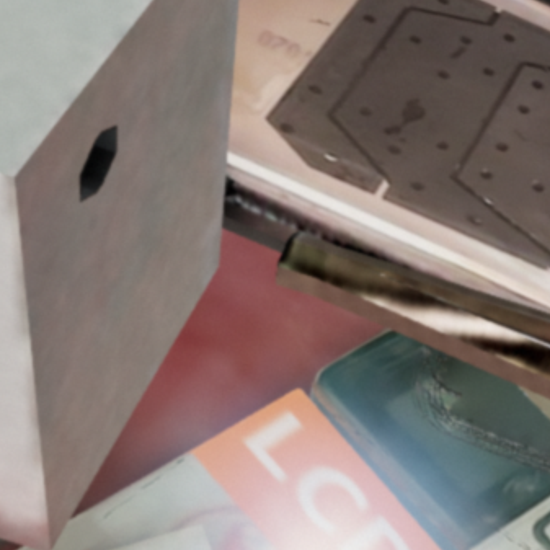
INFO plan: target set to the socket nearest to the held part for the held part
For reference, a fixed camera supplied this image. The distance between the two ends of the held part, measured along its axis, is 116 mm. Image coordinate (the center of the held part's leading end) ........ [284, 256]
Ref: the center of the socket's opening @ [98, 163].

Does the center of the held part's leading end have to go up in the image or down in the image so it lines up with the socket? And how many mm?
2.3 mm up
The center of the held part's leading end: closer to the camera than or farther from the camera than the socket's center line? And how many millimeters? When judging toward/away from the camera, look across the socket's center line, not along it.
4.8 mm closer
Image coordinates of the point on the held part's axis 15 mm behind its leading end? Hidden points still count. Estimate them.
[439, 310]
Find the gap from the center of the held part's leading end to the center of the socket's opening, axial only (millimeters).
19.8
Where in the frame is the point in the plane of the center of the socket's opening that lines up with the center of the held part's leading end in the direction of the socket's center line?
[73, 180]
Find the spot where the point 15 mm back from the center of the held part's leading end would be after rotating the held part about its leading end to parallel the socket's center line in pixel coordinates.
[438, 311]
